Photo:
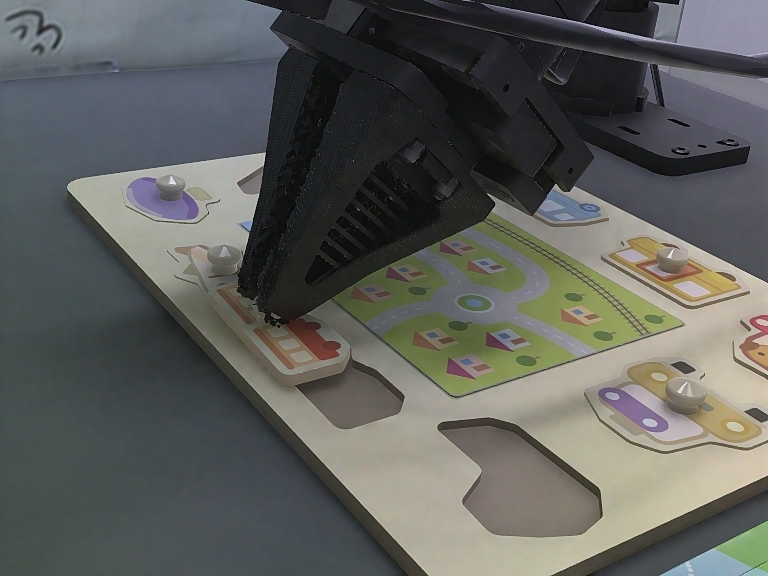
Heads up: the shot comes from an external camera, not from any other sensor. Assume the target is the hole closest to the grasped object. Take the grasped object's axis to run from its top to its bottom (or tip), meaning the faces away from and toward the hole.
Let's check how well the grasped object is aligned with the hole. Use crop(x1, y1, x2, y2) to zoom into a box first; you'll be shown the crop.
crop(100, 180, 480, 560)
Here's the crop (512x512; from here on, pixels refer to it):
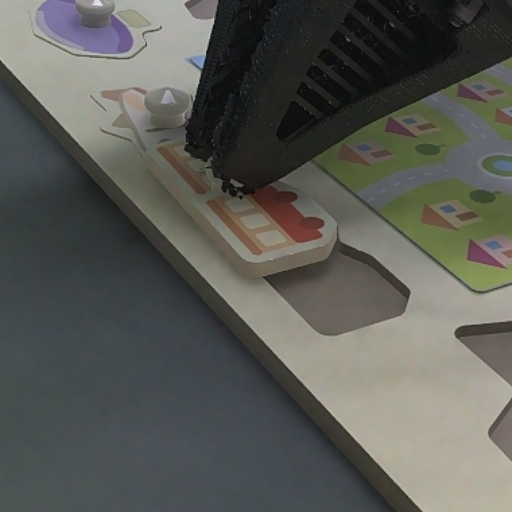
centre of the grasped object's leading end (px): (240, 202)
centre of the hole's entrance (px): (305, 253)
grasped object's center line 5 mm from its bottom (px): (241, 185)
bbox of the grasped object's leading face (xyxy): [147, 144, 334, 275]
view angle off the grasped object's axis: 60 degrees
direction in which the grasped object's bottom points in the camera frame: [-0.07, 0.88, 0.46]
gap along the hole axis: 2 mm
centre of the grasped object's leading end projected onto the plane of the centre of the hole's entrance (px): (240, 209)

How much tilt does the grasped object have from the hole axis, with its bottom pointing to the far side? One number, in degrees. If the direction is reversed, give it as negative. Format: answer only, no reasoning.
1

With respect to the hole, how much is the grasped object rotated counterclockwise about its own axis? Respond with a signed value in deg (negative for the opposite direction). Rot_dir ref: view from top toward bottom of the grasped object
-1

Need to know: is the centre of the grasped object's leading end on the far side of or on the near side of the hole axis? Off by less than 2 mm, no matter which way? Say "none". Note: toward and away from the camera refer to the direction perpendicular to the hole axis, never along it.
far side

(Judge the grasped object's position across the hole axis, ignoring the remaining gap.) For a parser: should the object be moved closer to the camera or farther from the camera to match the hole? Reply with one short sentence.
It should be moved closer to the camera.
